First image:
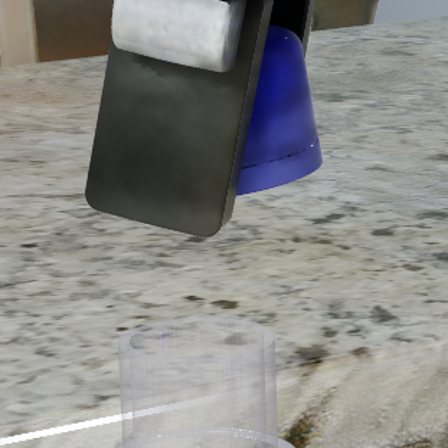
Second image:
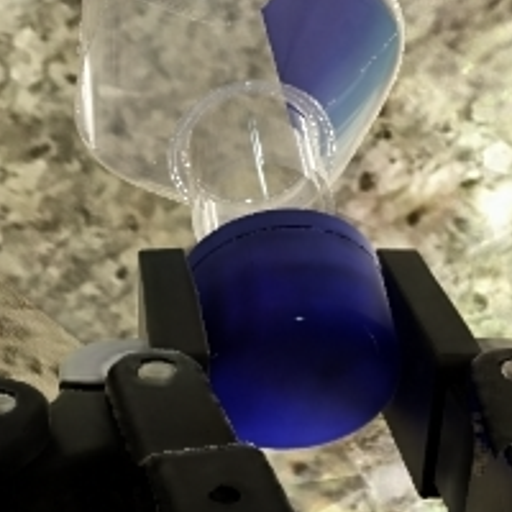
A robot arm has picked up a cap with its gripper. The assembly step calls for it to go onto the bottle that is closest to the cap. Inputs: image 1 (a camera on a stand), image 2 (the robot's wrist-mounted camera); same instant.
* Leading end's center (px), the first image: [225, 179]
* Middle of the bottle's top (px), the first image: [196, 338]
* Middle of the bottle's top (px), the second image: [263, 216]
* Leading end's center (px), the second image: [277, 282]
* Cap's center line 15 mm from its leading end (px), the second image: [289, 356]
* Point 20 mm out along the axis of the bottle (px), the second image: [276, 285]
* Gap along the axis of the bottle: 26 mm
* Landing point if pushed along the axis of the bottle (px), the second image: [259, 190]
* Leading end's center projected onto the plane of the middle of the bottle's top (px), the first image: [230, 338]
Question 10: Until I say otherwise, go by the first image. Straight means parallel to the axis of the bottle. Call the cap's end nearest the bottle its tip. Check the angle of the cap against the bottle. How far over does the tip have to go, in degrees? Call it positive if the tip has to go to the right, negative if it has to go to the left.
-8°
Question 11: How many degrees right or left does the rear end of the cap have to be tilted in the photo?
8° right.
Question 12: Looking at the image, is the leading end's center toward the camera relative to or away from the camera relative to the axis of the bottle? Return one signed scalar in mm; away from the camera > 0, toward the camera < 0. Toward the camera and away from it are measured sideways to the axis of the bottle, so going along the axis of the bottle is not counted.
0
